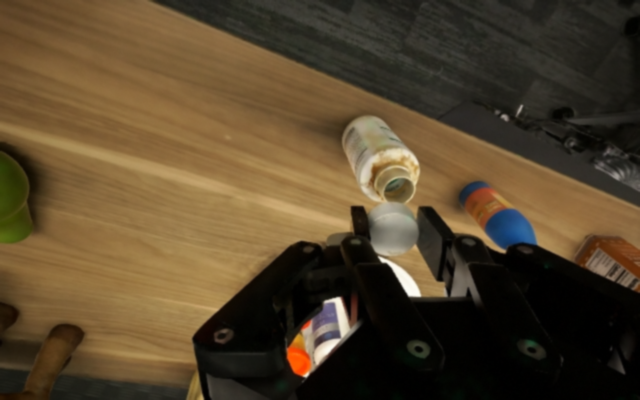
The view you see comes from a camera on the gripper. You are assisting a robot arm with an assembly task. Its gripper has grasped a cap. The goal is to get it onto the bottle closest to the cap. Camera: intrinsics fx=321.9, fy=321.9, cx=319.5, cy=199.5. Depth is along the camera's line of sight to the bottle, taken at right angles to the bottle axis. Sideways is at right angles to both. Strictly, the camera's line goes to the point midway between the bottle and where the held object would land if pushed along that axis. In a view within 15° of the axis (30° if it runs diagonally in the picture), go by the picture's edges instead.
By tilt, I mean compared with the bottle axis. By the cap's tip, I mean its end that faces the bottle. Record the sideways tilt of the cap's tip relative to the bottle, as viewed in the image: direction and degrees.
Right, 4°

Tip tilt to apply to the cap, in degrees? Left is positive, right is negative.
+4°

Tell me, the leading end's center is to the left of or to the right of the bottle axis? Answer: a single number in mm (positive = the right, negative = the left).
-13.5

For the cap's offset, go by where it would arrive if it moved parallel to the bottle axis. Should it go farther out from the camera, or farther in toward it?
Farther out from the camera, 8.3 mm.

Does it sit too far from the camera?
No.

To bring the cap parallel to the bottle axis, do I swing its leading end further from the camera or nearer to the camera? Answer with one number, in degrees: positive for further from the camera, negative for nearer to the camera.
-5

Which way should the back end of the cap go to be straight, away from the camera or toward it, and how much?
Away from the camera, 5 degrees.
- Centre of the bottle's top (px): (398, 191)
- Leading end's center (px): (389, 223)
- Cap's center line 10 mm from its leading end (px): (392, 234)
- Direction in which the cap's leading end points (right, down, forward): [0.01, -0.49, 0.87]
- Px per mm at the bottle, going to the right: 1.6
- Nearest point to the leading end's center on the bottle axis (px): (417, 222)
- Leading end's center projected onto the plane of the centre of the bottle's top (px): (374, 192)
